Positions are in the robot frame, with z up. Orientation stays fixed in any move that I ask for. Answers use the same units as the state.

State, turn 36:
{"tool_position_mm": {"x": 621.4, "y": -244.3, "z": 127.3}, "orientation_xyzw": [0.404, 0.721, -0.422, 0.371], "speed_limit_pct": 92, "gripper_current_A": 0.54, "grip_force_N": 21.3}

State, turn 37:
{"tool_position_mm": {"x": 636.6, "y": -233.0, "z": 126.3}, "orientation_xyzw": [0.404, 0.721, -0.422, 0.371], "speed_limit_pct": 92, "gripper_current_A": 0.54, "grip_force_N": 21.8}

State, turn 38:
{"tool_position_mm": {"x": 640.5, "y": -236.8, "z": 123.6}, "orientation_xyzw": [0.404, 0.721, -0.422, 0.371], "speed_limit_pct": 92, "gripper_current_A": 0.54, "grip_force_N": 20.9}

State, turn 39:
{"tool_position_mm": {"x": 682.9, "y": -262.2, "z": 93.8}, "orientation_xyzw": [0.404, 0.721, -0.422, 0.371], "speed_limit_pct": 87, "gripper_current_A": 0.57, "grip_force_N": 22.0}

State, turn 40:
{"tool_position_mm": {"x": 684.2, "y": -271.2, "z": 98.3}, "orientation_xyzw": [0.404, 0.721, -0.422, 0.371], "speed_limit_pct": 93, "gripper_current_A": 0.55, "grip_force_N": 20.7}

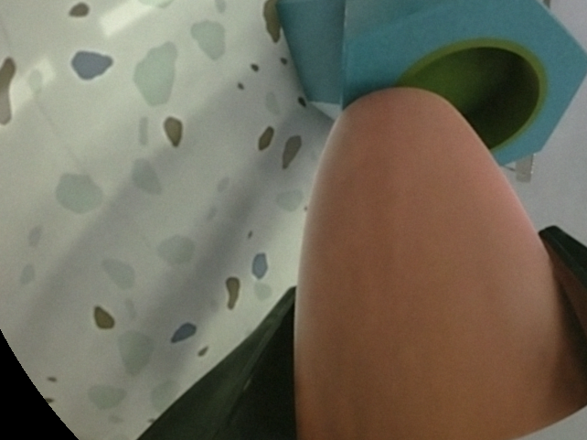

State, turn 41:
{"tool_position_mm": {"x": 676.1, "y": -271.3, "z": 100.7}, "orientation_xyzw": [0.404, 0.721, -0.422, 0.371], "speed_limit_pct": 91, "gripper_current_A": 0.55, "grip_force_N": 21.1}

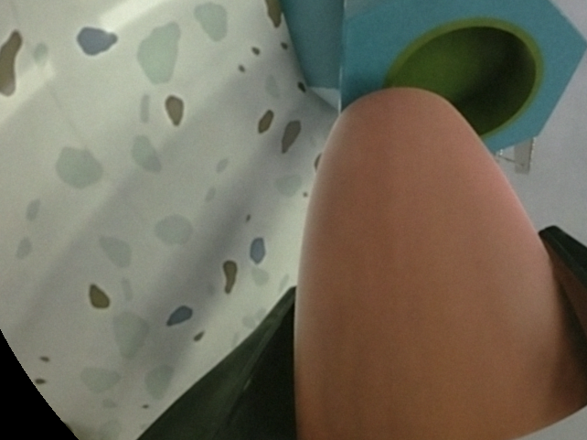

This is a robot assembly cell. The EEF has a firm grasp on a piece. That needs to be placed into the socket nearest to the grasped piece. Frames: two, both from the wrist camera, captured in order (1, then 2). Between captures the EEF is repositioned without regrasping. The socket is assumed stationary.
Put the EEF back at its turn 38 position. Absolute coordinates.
{"x": 640.5, "y": -236.8, "z": 123.6}
